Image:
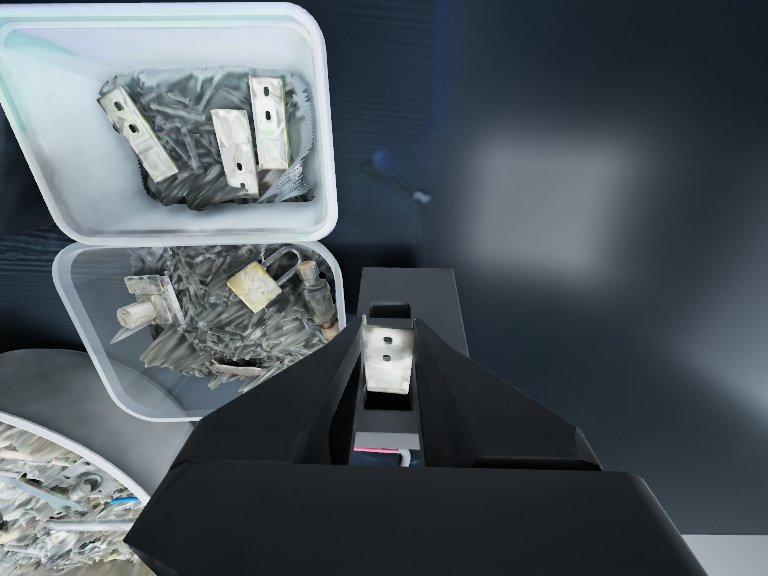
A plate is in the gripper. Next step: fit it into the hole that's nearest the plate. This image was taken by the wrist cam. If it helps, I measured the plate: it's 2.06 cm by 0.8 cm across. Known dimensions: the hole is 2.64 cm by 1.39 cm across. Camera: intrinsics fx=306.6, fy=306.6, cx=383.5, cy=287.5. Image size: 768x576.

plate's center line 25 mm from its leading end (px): (388, 360)
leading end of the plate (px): (388, 385)
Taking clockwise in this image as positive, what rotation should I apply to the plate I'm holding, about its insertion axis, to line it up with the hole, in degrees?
-3.7°
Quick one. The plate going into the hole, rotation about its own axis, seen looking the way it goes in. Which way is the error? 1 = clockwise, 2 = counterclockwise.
1
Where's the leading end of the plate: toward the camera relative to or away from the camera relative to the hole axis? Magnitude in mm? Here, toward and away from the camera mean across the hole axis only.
4.6 mm away
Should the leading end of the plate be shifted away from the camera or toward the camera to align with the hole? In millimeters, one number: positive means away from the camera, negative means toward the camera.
-4.6
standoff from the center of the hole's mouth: 2.8 mm
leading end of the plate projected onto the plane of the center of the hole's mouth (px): (388, 387)
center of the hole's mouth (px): (387, 396)
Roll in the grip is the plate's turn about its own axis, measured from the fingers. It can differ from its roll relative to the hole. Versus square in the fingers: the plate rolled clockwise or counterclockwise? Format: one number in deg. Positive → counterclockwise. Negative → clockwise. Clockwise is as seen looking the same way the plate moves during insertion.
-4.4
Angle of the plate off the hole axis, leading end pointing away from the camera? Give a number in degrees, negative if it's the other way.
1.5
